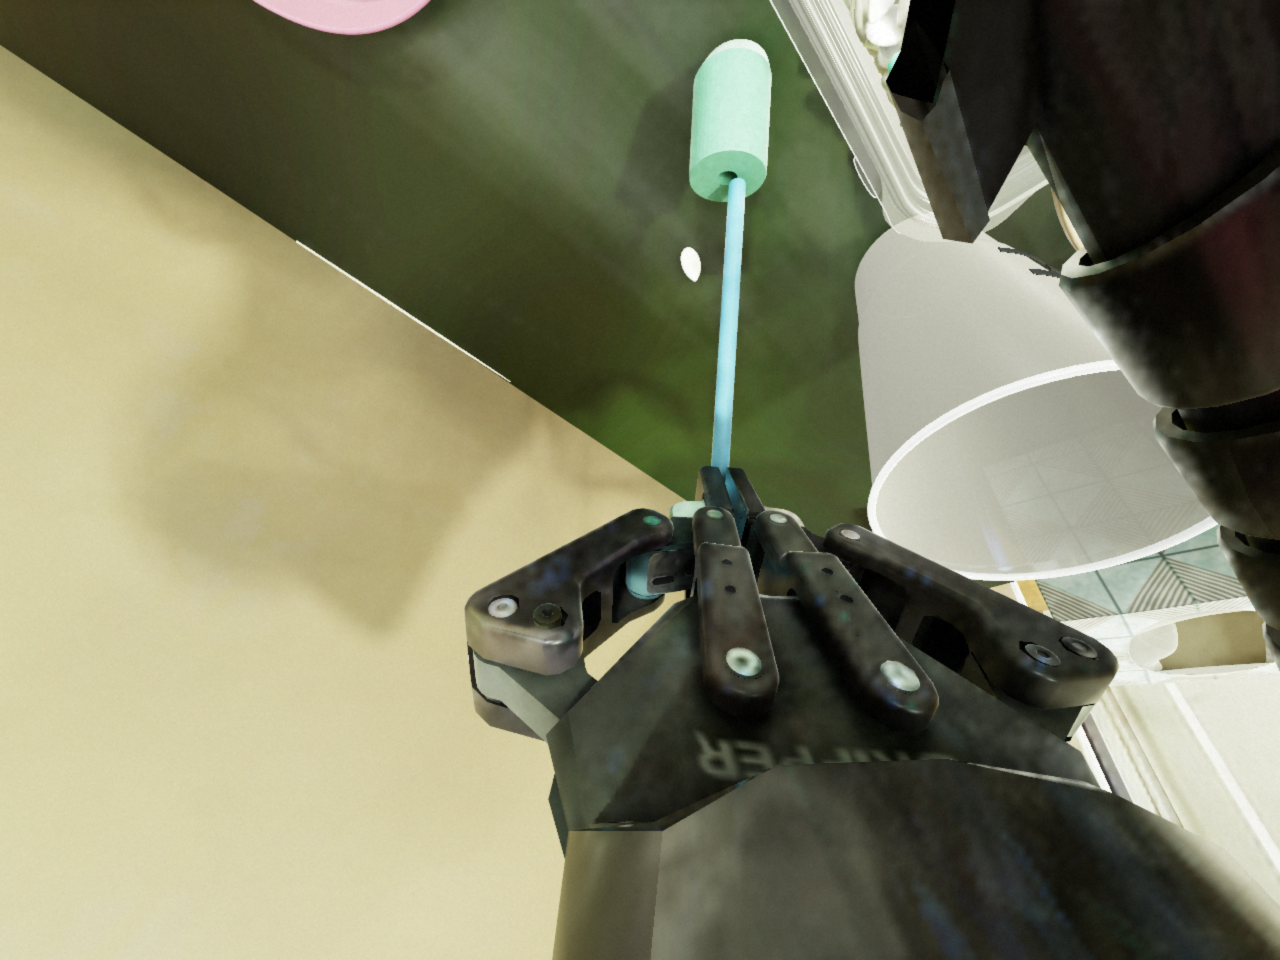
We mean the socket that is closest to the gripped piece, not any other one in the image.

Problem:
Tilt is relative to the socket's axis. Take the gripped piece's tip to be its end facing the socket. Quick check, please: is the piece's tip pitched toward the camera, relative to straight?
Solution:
No

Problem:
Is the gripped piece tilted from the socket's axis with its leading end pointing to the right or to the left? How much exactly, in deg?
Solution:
1 degree right

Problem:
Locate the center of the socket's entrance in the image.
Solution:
[727, 178]

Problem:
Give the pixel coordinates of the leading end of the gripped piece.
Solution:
[737, 182]

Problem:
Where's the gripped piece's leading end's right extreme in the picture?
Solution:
[746, 182]

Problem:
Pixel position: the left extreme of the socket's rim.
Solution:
[716, 178]

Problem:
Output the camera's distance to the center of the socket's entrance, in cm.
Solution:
22.1 cm

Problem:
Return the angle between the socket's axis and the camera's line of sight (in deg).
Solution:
56

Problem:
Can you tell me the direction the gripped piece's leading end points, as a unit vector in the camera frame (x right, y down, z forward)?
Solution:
[0.08, -0.99, 0.10]

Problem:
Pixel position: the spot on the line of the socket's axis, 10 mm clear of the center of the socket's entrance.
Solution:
[725, 202]

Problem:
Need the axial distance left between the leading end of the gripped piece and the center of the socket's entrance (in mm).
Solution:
2.1

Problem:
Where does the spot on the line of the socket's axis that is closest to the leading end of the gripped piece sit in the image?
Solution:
[726, 183]

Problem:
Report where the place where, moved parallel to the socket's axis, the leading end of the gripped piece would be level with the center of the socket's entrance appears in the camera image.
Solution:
[737, 177]

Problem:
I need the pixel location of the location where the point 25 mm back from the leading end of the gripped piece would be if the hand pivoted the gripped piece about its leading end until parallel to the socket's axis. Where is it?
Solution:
[734, 243]

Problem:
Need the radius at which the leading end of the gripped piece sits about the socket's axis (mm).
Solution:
4.2
